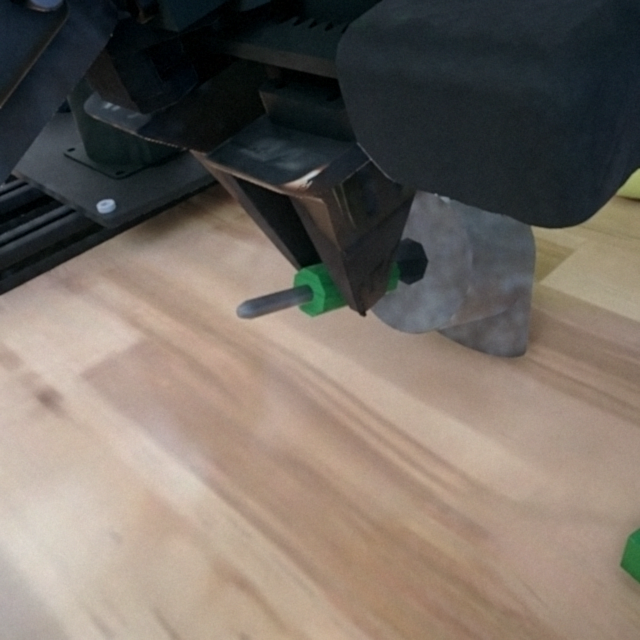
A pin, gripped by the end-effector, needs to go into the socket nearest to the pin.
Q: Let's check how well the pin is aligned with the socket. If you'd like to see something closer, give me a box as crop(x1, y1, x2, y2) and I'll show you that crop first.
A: crop(220, 120, 510, 410)
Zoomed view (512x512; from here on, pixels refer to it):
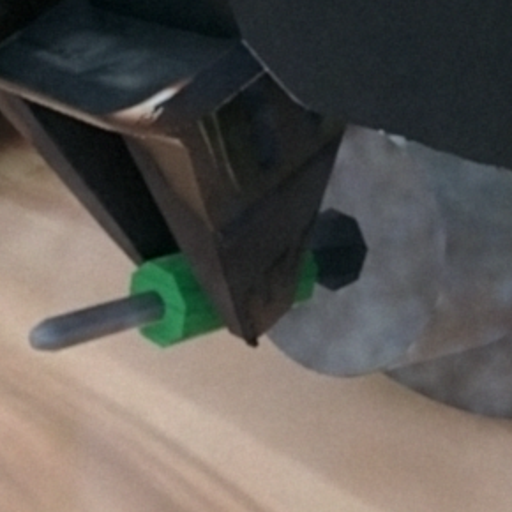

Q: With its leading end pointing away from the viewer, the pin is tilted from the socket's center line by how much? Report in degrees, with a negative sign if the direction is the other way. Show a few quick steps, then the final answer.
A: If it were straight, the pin would be seen about 38° from end-on
It's seen about 44° from end-on
Its back end leans 44 - 38 = 6° away from the viewer, so its leading end points toward the viewer
Final answer: -6

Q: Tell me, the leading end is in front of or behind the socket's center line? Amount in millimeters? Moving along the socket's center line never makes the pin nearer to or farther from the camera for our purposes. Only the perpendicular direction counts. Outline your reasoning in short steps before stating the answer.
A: Leading end at (288, 267), socket at (332, 249)
Gap along the axis ≈ 18.2 mm
Pushed straight in, it lands at (348, 259)
Its miss has a component of 15.1 px toward the viewer
Scale that way ≈ 4.49 px/mm
Offset = 15.1 / 4.49 = 3.4 mm
Final answer: 3.4 mm in front

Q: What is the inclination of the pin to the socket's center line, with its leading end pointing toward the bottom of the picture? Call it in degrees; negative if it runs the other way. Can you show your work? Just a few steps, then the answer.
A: Leading end at (288, 267)
50 mm back along its center line: (55, 333)
If it were straight, that would be at (72, 295)
The difference has a component of 36.1 px toward the bottom of the picture
At about 6.99 px/mm, that's 36.1 / 6.99 = 5.2 mm
Its back end leans asin(5.2 / 50) = 6° that way, so its leading end points toward the top of the picture
Final answer: -6

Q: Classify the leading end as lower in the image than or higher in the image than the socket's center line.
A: lower

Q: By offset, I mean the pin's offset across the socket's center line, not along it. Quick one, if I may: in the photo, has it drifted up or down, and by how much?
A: Down, 2.2 mm

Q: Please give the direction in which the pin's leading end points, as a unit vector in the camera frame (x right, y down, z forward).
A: [0.73, -0.24, 0.64]
